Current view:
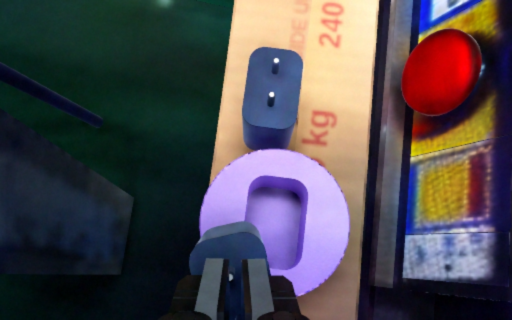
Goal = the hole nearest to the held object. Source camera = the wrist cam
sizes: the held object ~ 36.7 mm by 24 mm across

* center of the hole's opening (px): [274, 221]
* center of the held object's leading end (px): [236, 269]
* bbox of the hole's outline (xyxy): [240, 175, 308, 269]
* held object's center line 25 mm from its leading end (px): [236, 281]
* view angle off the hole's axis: 6 degrees
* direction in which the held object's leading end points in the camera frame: [-0.03, 0.04, 1.00]
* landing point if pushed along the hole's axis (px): [236, 269]
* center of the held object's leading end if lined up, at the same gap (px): [275, 220]
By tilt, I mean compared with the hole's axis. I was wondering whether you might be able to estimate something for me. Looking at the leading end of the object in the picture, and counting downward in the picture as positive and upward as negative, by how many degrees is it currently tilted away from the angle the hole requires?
-10°
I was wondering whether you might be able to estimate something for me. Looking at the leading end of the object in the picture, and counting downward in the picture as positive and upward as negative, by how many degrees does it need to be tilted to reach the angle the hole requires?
+10°
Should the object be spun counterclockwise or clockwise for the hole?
Clockwise
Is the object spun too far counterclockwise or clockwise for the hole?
Counterclockwise
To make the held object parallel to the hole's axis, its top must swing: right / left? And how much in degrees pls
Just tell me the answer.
1 degree left
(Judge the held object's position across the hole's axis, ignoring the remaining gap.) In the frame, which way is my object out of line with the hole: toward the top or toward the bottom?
bottom
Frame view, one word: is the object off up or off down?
down
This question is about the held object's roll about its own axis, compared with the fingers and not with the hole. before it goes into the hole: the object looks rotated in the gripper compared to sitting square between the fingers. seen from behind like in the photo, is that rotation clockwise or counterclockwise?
counterclockwise
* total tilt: 10 degrees
